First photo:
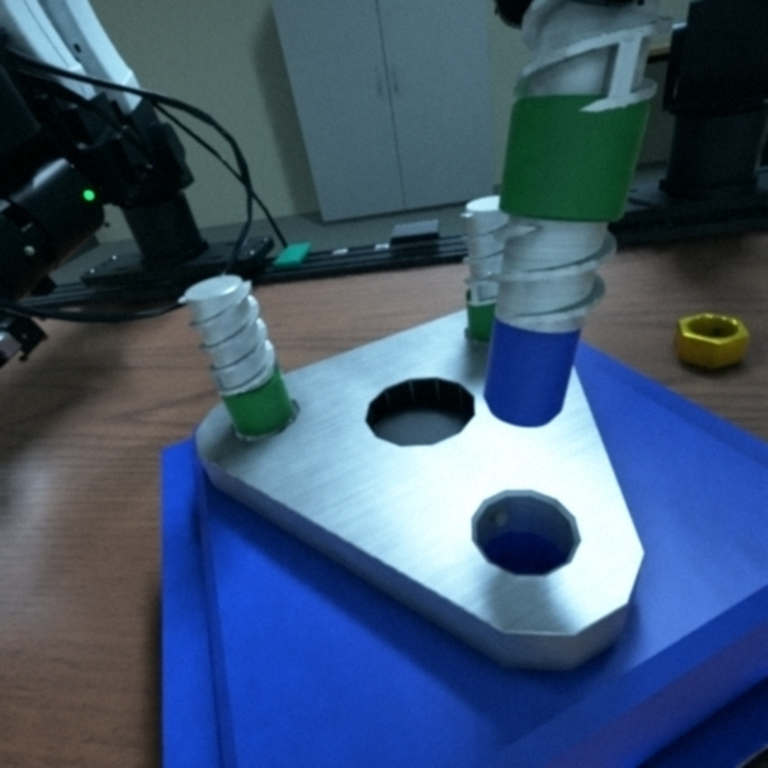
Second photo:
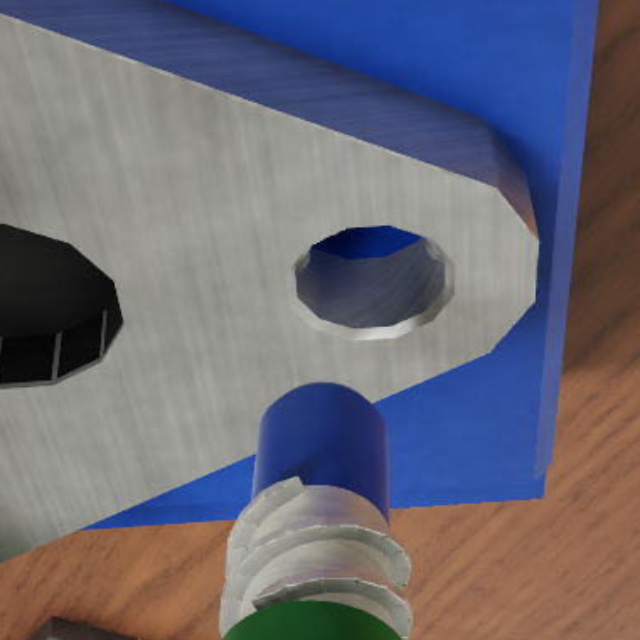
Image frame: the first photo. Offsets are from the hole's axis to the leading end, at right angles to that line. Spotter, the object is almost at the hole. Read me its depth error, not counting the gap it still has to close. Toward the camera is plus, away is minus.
-8.7 mm

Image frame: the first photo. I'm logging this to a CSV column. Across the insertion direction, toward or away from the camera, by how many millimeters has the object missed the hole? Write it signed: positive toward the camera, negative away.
-8.7

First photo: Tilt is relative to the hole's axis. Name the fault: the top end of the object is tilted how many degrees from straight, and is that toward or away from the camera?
11 degrees away from the camera

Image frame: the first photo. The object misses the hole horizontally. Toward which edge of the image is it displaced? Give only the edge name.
left

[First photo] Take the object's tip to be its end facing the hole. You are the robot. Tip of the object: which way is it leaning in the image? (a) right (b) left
b

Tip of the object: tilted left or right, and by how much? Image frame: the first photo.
Left by 9°

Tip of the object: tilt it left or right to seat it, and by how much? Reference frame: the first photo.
Right by 9°
